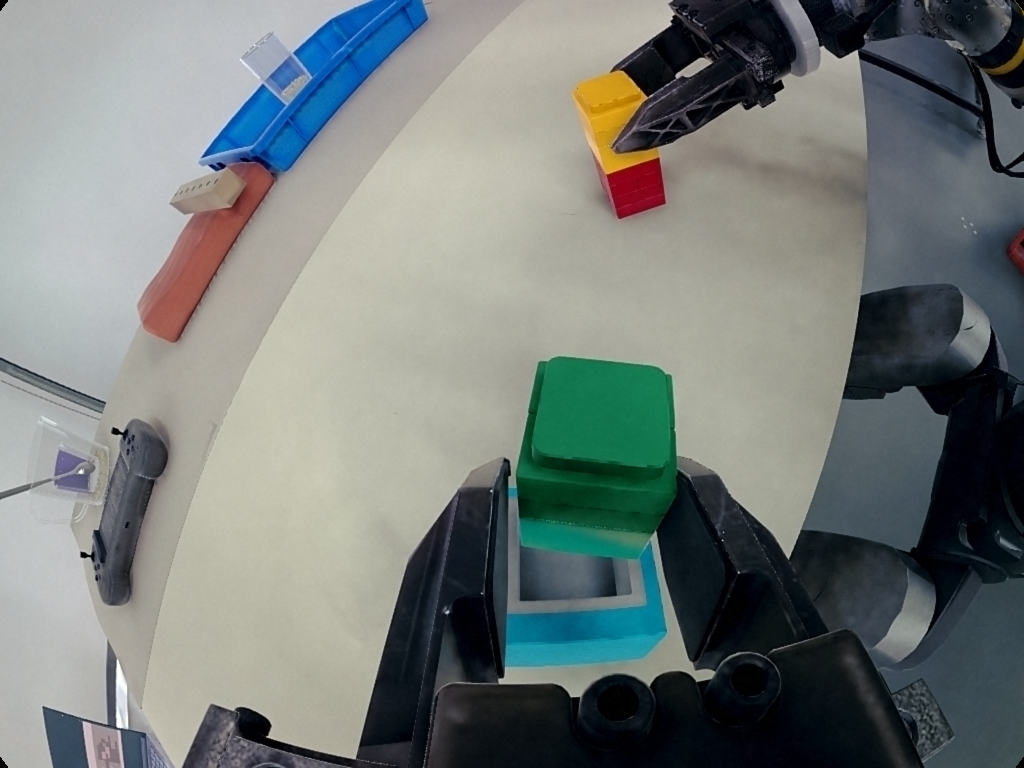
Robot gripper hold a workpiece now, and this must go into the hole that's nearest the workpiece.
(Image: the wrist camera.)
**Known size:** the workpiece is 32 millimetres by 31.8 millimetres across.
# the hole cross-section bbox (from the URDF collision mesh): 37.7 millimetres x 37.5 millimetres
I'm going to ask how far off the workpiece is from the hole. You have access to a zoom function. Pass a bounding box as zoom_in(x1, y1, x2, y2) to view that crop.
zoom_in(390, 320, 730, 660)
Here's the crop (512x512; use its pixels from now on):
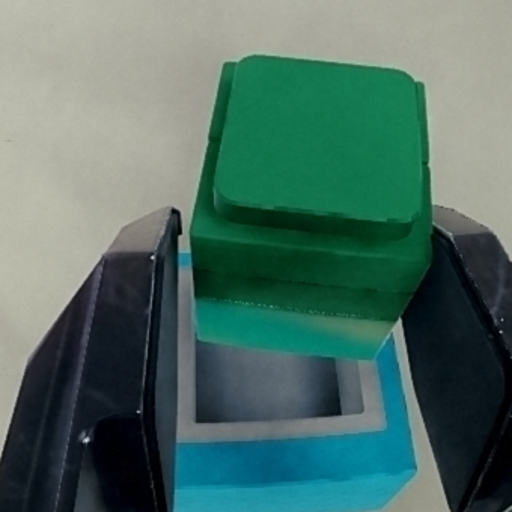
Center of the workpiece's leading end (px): [295, 273]
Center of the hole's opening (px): [274, 345]
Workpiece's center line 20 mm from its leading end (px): [306, 219]
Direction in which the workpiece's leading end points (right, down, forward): [0.05, 0.66, 0.75]
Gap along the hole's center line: 33.4 mm
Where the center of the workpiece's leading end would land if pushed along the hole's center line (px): [282, 352]
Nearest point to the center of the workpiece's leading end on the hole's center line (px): [285, 265]

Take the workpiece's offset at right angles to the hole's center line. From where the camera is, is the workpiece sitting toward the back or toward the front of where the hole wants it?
front

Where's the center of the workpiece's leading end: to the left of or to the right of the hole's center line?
Right

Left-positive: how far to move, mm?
2.2 mm

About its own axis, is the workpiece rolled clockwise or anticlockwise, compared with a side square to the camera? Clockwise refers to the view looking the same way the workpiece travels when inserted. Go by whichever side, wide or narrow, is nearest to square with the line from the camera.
Anticlockwise

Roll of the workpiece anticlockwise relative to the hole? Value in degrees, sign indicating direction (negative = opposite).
-11

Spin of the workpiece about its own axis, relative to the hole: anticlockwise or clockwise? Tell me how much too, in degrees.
11° clockwise

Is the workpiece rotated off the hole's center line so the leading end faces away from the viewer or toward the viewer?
Away

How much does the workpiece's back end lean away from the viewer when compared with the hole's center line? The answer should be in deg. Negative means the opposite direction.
-7

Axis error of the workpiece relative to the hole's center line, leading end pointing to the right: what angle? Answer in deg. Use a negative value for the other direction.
-1
